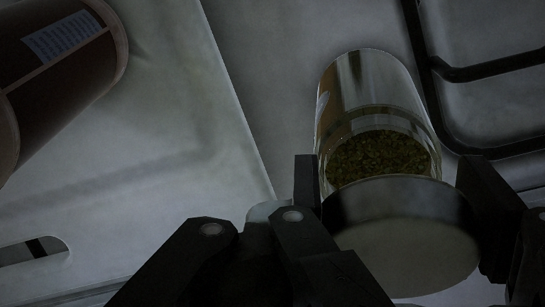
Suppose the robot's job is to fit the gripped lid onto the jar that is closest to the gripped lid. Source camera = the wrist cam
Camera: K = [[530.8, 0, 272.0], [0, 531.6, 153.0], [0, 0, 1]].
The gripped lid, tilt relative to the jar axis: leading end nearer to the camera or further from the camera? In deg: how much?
nearer, 22 deg
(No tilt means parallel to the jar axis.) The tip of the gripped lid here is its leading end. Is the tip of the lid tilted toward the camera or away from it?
toward
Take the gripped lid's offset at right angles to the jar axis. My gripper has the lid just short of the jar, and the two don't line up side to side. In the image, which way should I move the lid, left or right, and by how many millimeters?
Left, 1.7 mm
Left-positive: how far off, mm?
-1.7 mm
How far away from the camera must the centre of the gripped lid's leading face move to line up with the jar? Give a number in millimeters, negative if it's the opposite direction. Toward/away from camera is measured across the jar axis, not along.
-1.7
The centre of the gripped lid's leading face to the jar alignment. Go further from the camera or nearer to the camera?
nearer
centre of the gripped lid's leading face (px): x=392, y=222
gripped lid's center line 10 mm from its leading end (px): x=395, y=251
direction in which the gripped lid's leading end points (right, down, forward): [0.05, -0.75, 0.66]
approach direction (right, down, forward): [0.10, -0.44, 0.89]
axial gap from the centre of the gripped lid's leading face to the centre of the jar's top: 22.6 mm
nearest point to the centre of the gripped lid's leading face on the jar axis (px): x=385, y=218
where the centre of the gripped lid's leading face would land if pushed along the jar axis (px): x=385, y=184
